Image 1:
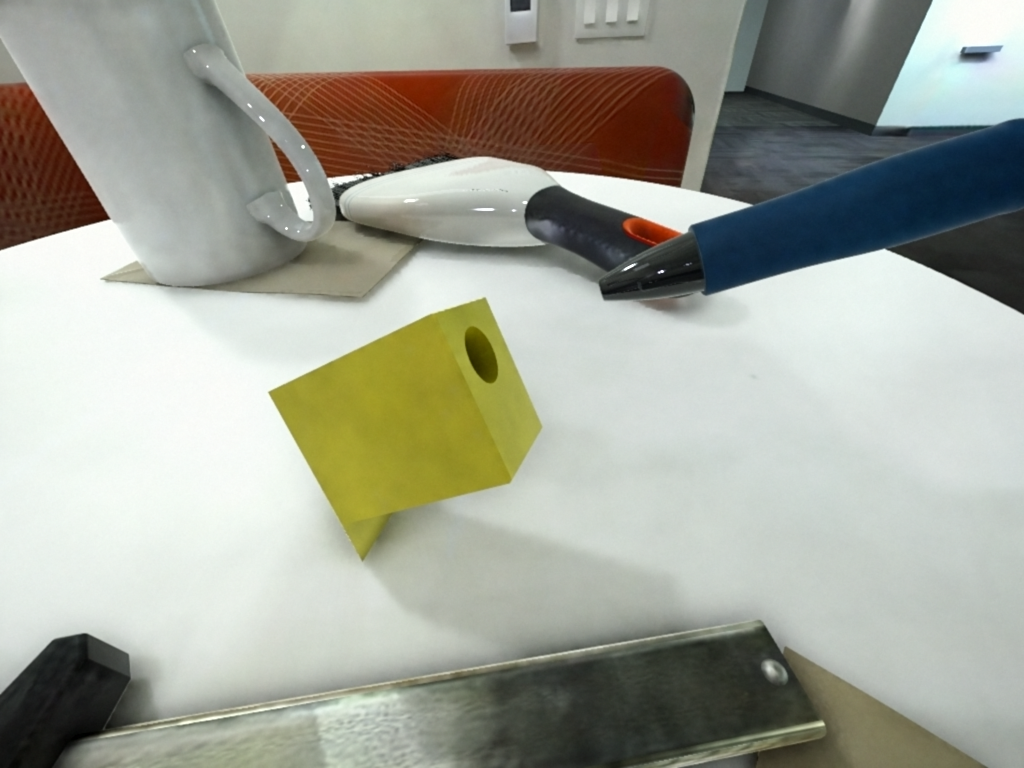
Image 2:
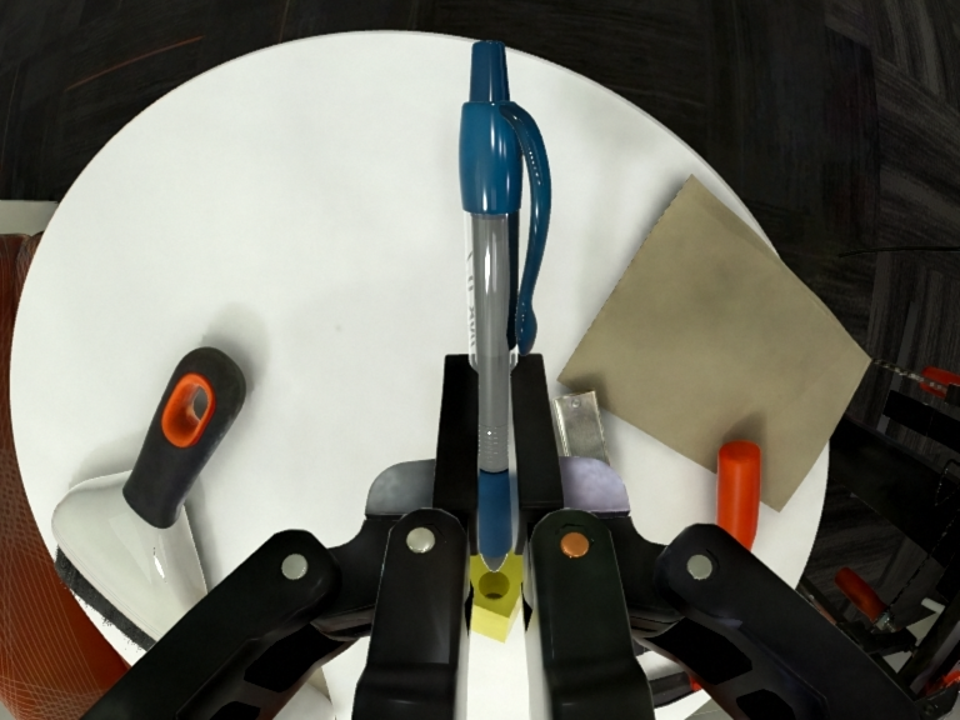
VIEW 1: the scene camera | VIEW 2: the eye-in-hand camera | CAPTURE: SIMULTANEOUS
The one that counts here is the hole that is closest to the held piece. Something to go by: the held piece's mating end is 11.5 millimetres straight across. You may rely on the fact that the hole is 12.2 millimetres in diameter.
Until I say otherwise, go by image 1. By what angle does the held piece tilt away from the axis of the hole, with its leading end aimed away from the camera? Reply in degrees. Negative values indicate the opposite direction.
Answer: -4
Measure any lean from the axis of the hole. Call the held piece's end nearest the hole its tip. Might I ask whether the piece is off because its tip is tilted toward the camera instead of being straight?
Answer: Yes
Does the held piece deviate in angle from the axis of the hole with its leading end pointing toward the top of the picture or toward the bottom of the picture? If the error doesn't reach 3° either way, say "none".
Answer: Up
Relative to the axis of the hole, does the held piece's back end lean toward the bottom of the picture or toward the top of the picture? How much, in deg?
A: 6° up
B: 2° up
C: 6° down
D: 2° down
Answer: C
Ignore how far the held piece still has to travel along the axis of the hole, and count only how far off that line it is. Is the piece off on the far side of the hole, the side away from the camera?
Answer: No
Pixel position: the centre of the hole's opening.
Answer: (482, 354)
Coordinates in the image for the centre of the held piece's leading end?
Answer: (600, 290)
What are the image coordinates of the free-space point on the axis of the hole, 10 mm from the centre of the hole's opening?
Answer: (526, 337)
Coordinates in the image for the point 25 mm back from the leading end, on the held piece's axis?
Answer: (763, 241)
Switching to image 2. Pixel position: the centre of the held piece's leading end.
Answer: (494, 566)
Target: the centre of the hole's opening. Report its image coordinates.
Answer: (494, 585)
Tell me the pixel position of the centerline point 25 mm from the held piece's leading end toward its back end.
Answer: (494, 525)
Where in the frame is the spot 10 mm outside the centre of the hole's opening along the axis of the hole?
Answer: (494, 576)
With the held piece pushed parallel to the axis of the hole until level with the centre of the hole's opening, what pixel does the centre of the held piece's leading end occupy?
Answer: (493, 591)
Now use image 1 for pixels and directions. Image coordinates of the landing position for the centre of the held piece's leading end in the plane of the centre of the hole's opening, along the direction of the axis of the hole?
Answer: (475, 343)
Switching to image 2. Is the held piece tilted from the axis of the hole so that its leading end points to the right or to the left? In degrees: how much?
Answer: 1° right
